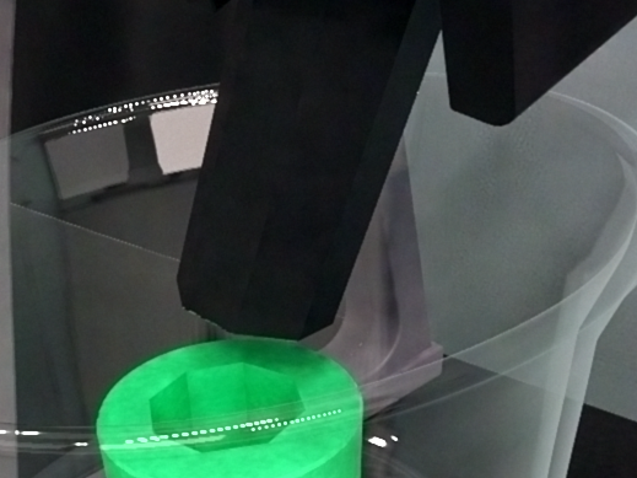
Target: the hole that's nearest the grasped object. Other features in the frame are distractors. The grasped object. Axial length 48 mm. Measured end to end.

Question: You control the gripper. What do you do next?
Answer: Swing the grasped object's top 18 degrees to the left, pivoting on its leading end. Shift the grasped object 4.8 mm to the left and 4.7 mm nearer to the camera. Then slide it straight in.
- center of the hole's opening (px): (223,404)
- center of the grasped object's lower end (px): (251,303)
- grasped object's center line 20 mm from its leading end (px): (296,150)
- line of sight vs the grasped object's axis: 66 degrees
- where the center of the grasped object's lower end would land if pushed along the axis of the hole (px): (256,383)
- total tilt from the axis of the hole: 18 degrees
